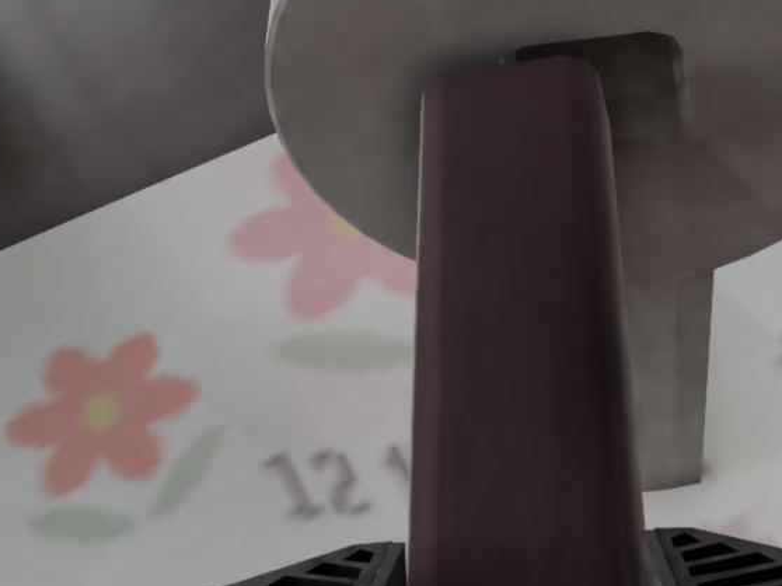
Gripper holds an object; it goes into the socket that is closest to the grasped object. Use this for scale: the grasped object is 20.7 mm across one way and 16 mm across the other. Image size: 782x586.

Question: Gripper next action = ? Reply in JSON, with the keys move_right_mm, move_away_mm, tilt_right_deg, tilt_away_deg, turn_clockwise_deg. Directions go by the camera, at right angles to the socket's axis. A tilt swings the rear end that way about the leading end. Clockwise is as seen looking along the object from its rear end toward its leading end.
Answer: {"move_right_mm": 9.1, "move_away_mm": -0.1, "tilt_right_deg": 1, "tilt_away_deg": 1, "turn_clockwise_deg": 3}
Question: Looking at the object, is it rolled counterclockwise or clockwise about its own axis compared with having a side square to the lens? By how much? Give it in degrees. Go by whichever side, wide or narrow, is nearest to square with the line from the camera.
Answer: Counterclockwise, 10°
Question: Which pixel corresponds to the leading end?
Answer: [516, 113]
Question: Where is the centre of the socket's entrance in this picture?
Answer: [593, 91]
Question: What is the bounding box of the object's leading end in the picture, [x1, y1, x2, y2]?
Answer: [422, 55, 609, 167]
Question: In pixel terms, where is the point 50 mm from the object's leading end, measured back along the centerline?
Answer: [527, 489]
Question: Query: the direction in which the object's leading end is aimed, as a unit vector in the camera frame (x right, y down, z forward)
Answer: [-0.02, -0.69, 0.72]
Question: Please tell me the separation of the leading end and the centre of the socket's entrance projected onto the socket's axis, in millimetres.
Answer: 3 mm
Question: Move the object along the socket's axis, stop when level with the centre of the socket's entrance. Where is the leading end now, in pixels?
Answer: [515, 97]
